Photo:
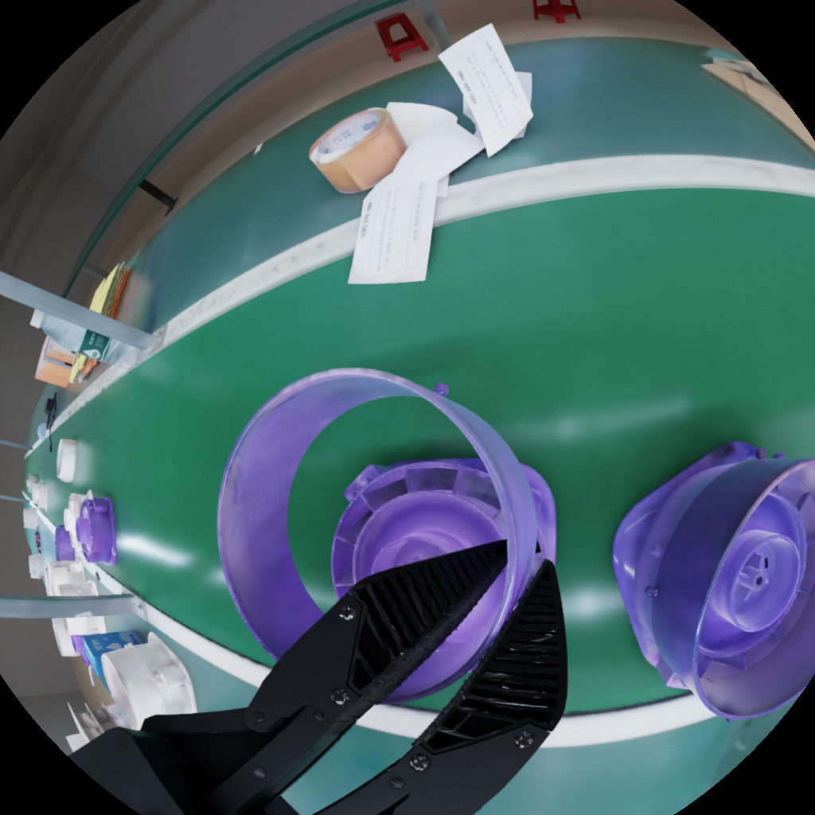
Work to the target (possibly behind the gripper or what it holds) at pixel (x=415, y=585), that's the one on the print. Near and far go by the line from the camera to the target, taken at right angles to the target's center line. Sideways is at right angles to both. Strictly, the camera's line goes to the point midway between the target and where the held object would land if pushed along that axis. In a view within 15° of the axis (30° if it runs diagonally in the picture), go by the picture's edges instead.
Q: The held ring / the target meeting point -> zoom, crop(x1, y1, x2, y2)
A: crop(220, 330, 600, 710)
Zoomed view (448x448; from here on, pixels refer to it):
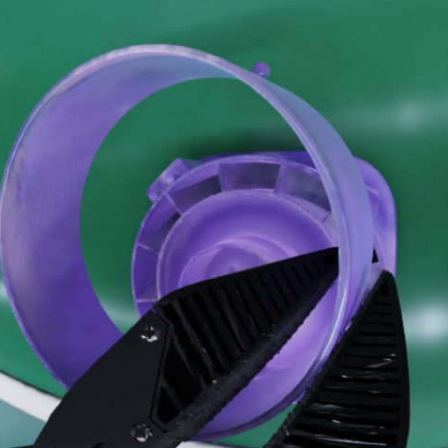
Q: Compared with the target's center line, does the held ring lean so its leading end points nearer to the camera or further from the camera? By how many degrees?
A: 0 deg
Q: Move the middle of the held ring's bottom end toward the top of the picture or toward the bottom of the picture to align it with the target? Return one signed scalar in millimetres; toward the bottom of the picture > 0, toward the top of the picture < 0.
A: 29
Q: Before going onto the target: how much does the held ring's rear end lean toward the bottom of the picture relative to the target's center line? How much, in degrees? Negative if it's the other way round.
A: 1
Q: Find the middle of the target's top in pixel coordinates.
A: (230, 300)
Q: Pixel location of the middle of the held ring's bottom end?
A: (200, 235)
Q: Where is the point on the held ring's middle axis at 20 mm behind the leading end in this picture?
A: (175, 242)
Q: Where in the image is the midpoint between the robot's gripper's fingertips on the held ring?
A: (365, 264)
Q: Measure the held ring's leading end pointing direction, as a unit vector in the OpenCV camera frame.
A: [0.38, 0.21, 0.90]
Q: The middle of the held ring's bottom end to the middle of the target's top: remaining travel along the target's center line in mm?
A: 16 mm
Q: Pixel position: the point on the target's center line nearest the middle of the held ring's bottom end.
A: (214, 311)
